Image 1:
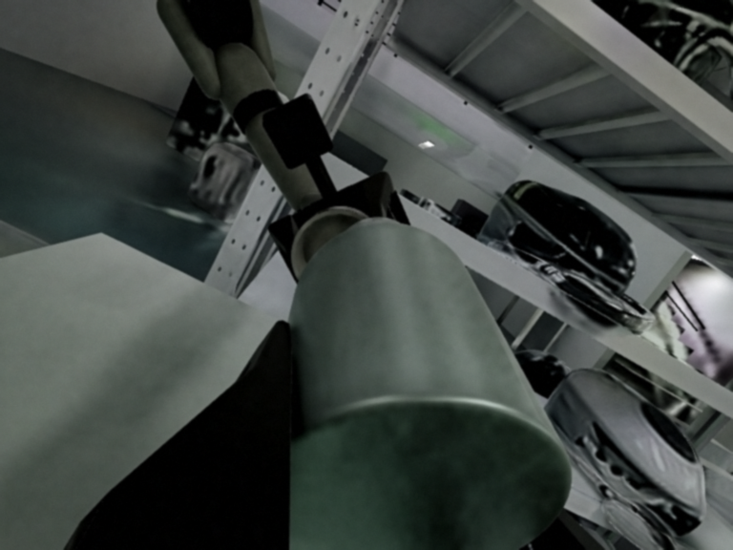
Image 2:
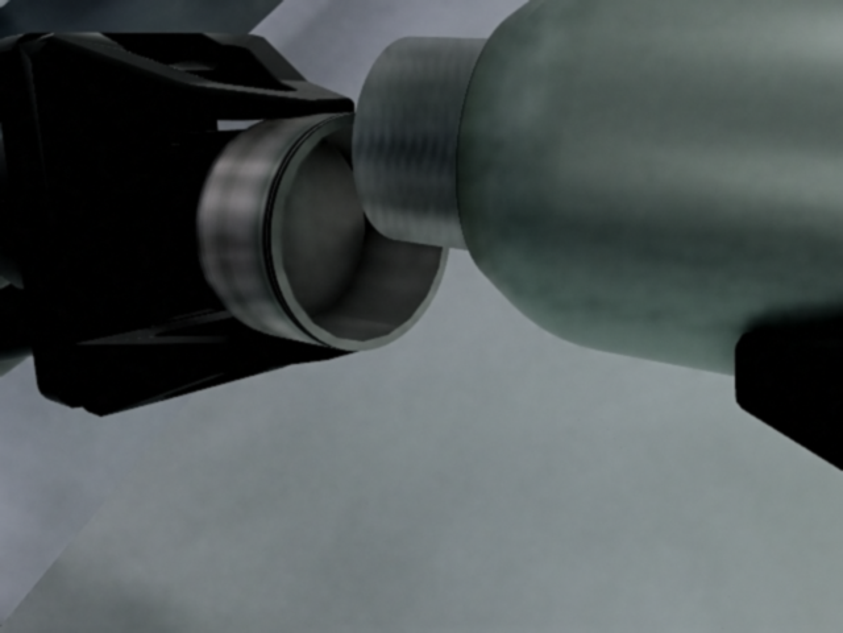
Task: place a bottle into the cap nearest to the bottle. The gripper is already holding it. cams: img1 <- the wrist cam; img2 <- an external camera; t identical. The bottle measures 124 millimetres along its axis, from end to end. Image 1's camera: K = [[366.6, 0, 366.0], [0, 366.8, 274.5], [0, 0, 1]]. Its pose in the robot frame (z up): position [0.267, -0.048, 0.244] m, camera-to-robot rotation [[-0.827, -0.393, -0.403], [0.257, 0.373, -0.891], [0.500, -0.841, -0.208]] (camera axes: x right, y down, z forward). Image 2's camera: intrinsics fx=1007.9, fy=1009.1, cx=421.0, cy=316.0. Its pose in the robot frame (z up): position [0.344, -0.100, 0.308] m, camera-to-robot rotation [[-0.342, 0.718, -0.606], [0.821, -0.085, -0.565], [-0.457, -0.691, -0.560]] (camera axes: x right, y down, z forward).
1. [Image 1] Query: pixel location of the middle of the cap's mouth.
(339, 258)

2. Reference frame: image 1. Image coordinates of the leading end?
(377, 255)

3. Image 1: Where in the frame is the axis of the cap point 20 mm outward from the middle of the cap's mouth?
(337, 266)

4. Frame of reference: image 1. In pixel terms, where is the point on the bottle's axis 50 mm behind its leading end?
(384, 313)

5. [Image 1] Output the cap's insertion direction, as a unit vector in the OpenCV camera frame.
[-0.02, -0.25, 0.97]

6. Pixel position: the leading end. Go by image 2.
(409, 140)

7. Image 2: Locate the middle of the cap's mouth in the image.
(367, 233)

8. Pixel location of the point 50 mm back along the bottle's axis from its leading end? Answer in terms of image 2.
(638, 160)

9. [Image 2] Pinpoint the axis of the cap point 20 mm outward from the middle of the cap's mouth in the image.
(433, 238)

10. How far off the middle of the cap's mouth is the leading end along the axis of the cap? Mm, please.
9 mm

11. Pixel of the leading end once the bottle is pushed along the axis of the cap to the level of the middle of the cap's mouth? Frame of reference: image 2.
(381, 140)

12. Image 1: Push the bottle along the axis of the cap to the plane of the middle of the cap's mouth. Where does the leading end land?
(376, 252)

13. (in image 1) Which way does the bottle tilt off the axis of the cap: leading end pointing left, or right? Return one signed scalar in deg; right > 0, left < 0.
-1

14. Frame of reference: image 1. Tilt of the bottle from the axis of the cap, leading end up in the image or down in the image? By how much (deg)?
up, 15°

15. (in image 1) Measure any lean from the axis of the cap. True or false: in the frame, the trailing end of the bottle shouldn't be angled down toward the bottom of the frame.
True

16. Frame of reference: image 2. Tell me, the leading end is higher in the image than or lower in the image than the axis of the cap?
higher
